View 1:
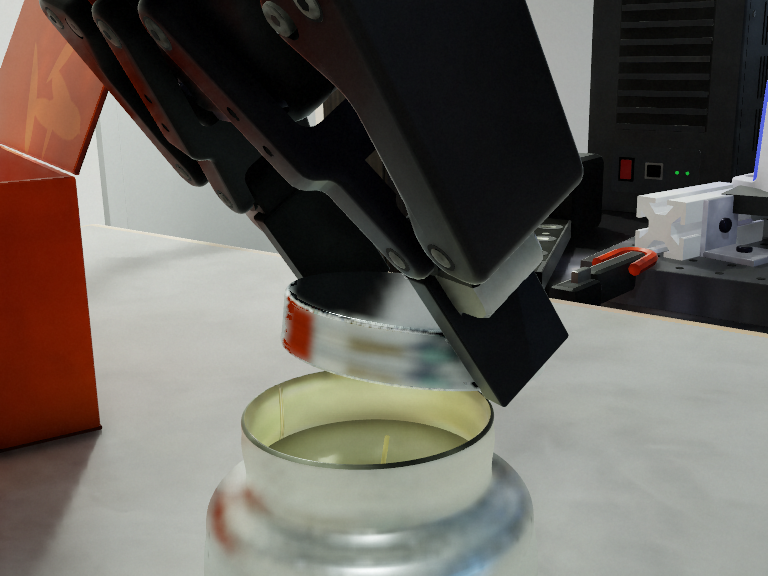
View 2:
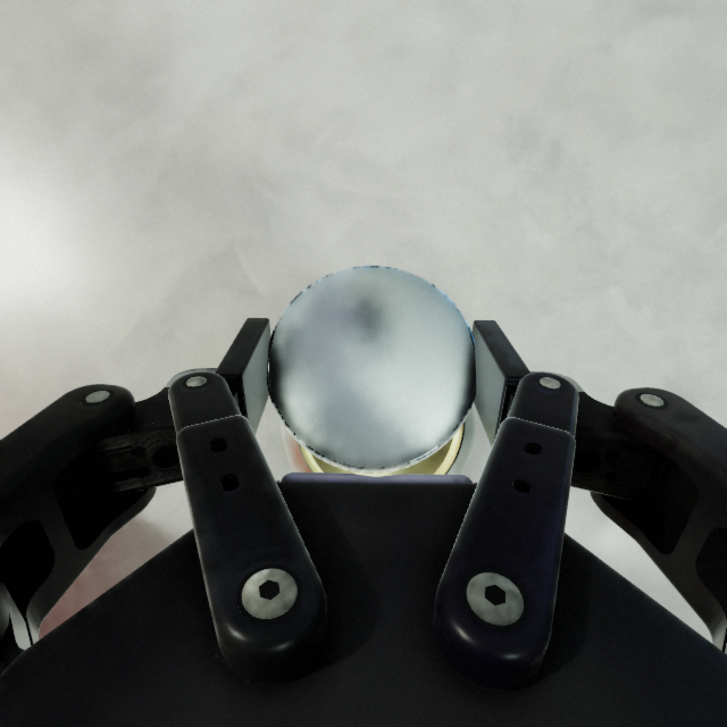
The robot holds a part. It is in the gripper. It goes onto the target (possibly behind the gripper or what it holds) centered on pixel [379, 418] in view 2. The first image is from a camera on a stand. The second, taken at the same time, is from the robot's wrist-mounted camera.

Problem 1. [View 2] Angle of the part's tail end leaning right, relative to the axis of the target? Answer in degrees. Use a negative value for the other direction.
1
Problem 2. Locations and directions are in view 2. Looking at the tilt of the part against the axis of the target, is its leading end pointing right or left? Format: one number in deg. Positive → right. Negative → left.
-1
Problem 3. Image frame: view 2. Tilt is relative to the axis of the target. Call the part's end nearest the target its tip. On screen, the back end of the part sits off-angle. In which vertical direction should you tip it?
Down
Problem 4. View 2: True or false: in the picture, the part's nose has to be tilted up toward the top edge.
True
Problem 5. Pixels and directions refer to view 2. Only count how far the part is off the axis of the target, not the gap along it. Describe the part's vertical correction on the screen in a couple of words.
Move it down
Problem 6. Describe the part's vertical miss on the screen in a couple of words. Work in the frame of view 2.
Too far up
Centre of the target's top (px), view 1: (367, 410)
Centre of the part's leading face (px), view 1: (412, 349)
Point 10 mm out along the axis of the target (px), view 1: (366, 370)
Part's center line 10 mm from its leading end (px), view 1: (416, 309)
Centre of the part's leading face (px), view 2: (371, 372)
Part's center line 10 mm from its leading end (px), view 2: (372, 364)
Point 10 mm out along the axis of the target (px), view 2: (379, 418)
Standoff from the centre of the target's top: 11.3 mm
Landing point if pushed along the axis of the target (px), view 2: (371, 375)
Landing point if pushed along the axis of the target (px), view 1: (412, 392)
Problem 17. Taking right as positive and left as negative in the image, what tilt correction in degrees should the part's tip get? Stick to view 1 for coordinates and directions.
7°
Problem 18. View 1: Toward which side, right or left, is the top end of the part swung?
right
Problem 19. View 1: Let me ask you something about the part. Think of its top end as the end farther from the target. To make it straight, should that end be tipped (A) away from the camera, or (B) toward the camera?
B
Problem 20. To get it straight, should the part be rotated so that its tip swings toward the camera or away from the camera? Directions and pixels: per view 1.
Away from the camera
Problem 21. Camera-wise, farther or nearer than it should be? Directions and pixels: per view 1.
Farther
